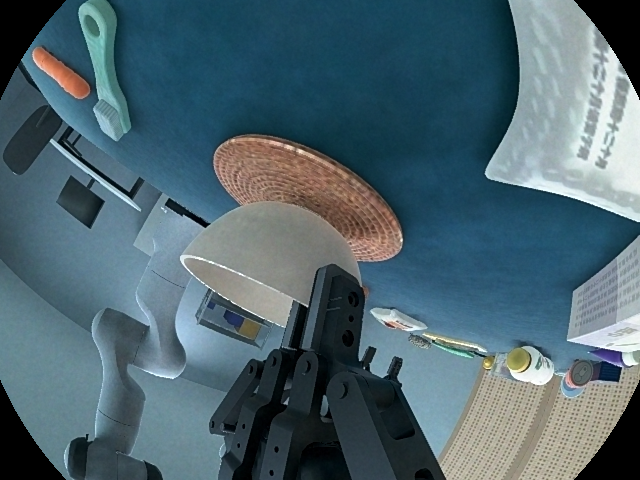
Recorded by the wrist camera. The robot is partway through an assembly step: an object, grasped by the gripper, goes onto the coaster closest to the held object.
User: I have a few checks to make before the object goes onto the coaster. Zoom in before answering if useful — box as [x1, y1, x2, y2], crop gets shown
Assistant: [100, 60, 460, 420]
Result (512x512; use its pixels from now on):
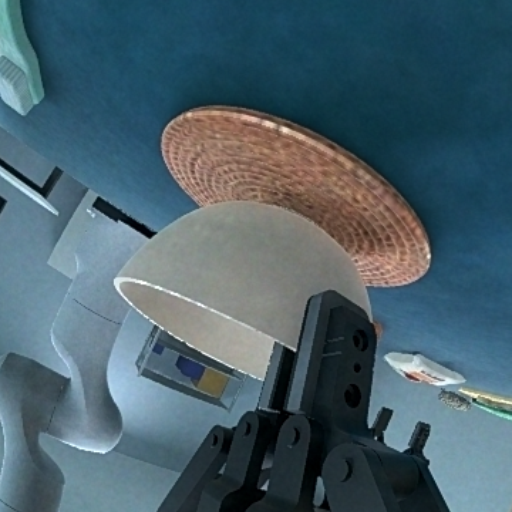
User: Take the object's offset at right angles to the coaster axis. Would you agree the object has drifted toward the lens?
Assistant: Yes
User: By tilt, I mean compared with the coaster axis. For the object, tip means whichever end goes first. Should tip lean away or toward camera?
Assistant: toward
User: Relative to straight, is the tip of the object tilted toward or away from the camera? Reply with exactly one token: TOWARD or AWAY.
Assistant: AWAY
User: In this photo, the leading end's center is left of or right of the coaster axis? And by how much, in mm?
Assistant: Right, 6.0 mm
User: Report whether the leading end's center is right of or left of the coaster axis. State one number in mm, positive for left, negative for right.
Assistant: -6.0
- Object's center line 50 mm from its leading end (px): [245, 327]
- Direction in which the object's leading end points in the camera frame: [0.35, -0.81, 0.48]
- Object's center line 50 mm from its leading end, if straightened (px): [243, 328]
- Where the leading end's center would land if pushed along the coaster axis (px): [298, 218]
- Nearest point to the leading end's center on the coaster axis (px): [274, 240]
